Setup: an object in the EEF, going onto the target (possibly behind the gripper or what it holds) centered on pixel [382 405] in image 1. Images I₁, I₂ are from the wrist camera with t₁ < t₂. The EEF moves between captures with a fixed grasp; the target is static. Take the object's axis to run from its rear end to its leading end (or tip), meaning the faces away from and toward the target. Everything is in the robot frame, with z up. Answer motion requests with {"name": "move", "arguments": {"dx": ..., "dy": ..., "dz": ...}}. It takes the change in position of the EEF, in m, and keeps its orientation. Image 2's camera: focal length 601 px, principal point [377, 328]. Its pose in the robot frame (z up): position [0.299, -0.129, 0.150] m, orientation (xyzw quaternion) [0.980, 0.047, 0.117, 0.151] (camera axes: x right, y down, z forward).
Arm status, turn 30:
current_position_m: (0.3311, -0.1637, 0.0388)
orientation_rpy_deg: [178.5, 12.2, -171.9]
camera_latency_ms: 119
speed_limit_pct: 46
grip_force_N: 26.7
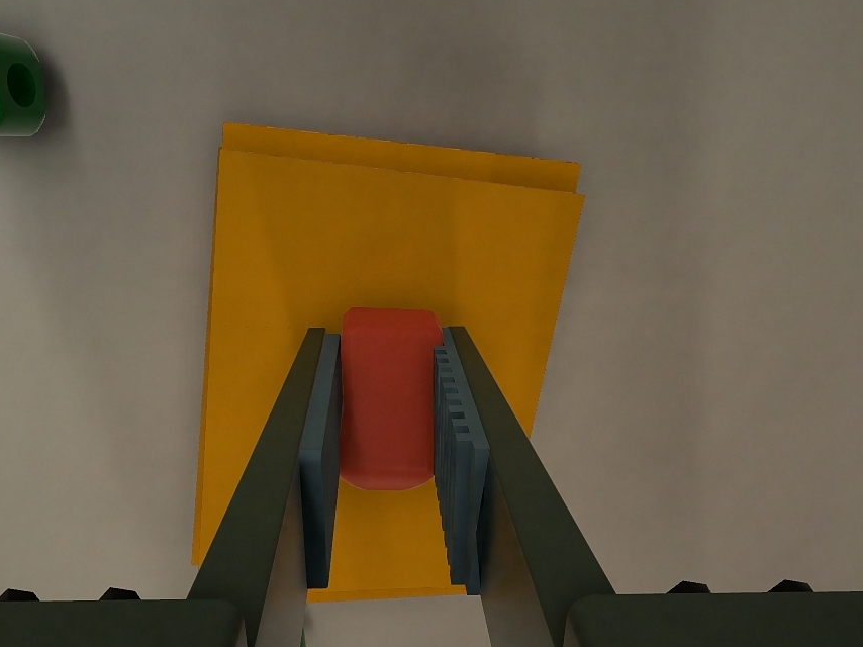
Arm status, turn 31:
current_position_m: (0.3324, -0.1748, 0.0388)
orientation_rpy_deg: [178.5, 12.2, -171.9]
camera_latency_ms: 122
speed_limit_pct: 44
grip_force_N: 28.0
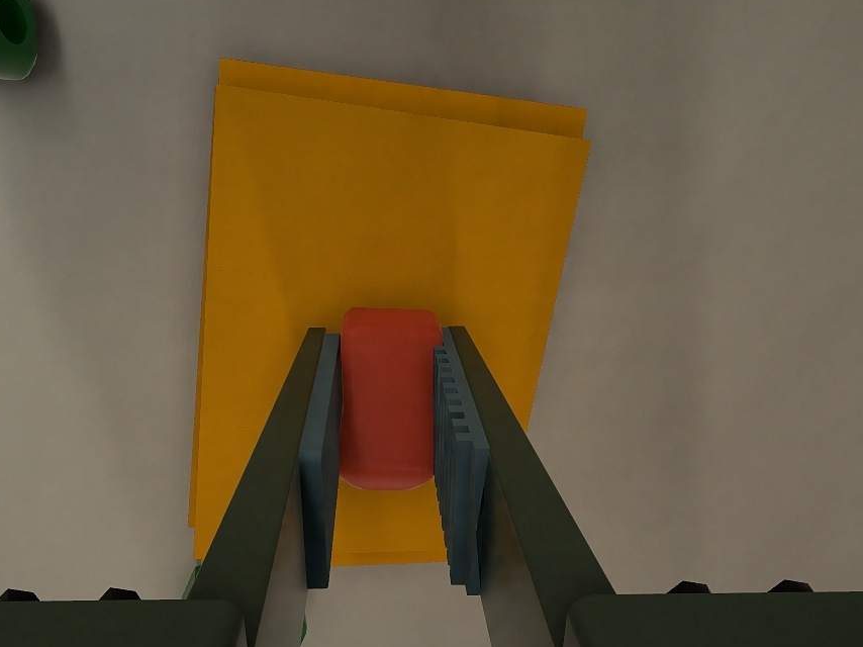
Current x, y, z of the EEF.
(0.3324, -0.1748, 0.0388)

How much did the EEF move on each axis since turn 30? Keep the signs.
(0.0013, -0.0111, 0.0000)
